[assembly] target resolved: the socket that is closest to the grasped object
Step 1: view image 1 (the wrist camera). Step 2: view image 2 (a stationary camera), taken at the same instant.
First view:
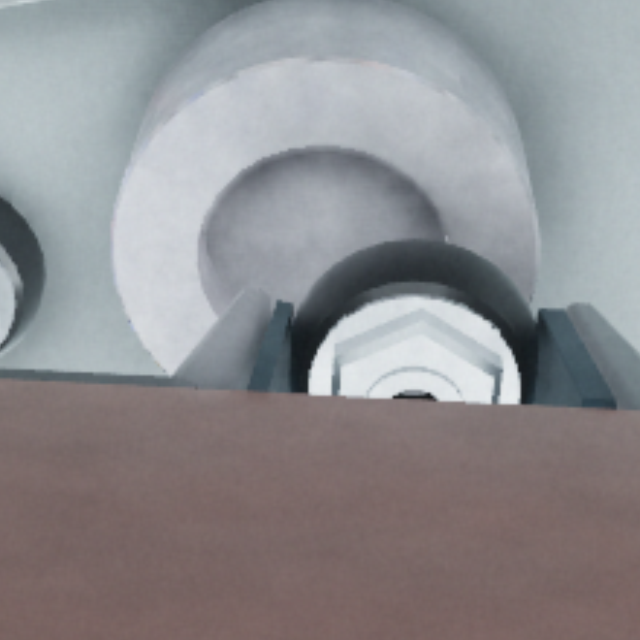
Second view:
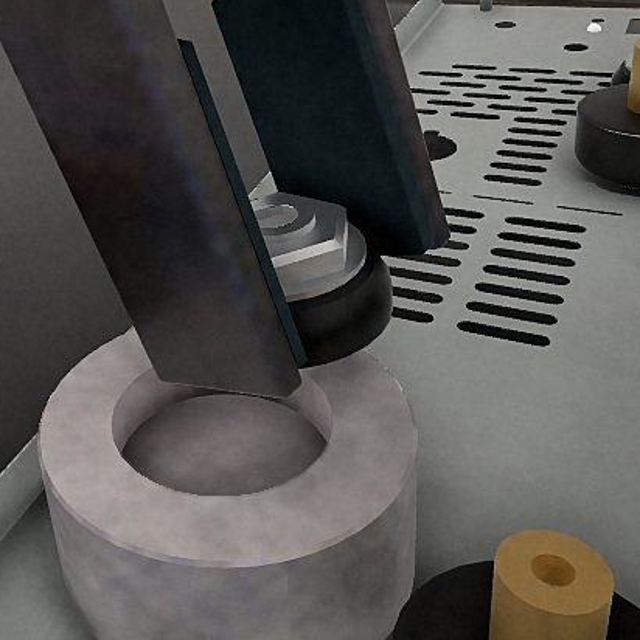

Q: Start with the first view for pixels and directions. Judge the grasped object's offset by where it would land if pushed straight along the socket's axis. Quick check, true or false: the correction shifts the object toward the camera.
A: True
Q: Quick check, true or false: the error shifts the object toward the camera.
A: False
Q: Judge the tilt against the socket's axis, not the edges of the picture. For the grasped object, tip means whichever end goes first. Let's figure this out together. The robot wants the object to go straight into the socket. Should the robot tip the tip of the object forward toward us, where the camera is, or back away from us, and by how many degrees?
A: Forward toward us, 3 degrees.
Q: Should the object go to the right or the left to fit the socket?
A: It should go to the left.
